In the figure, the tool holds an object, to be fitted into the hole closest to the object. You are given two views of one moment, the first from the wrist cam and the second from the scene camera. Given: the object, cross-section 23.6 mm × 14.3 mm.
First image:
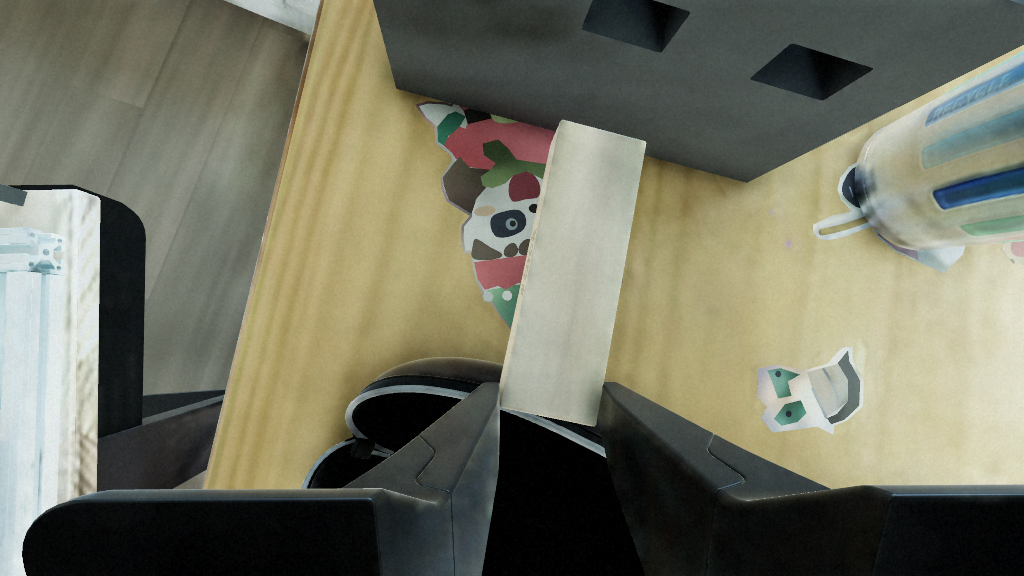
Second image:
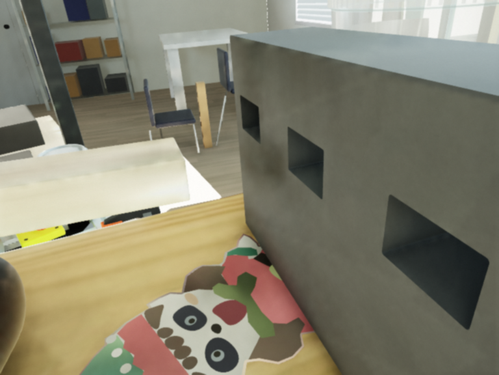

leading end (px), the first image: [596, 142]
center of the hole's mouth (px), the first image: [632, 21]
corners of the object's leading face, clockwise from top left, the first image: [561, 118], [647, 140], [627, 163], [550, 143]
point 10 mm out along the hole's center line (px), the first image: [626, 51]
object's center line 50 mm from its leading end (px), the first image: [562, 317]
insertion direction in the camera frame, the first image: [0.21, -0.97, 0.11]
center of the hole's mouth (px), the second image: [304, 161]
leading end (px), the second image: [181, 166]
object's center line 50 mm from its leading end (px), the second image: [14, 195]
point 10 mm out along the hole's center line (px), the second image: [278, 166]
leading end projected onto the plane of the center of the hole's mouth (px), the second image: [297, 144]
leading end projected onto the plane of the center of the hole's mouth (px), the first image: [623, 4]

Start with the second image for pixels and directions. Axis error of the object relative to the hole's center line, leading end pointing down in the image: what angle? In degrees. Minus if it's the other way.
2

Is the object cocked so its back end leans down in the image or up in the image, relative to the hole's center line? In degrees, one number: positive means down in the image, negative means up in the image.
-2

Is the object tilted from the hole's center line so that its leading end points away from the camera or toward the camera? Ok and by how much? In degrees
0°

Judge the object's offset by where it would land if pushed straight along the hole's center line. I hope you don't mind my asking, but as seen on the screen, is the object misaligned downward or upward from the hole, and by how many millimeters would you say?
Upward, 6 mm

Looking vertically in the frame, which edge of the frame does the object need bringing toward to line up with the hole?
The bottom edge

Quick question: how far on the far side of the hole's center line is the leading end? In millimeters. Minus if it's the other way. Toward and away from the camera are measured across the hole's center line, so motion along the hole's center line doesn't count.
2

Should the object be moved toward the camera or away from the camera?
toward the camera
